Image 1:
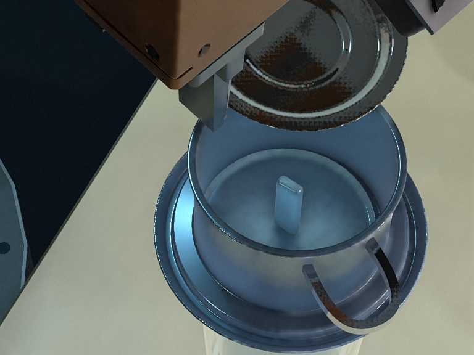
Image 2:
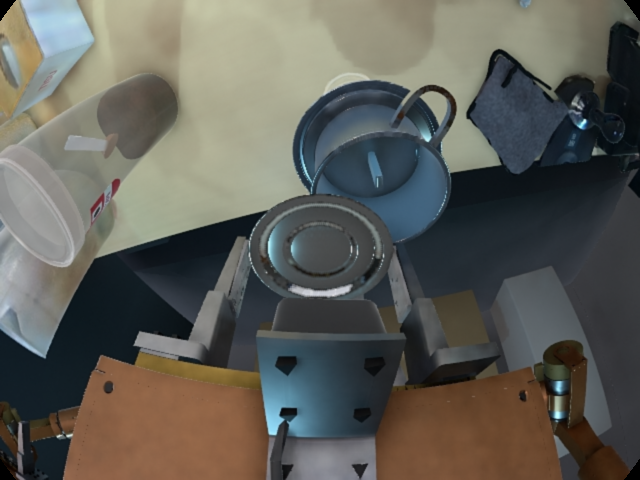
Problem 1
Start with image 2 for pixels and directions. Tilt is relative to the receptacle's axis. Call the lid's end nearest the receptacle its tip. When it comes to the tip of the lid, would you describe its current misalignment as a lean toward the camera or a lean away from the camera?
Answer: Away
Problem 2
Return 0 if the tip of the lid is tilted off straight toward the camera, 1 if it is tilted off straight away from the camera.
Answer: 1
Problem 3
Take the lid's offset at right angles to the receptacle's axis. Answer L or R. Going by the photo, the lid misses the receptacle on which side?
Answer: L
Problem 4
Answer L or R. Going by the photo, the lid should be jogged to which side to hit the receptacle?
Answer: R
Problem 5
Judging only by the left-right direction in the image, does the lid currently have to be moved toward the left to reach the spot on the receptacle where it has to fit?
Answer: No
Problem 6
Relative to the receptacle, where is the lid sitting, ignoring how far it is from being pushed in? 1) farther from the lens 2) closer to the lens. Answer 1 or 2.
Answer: 1
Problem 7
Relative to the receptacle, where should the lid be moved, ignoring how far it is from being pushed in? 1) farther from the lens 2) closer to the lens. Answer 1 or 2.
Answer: 2
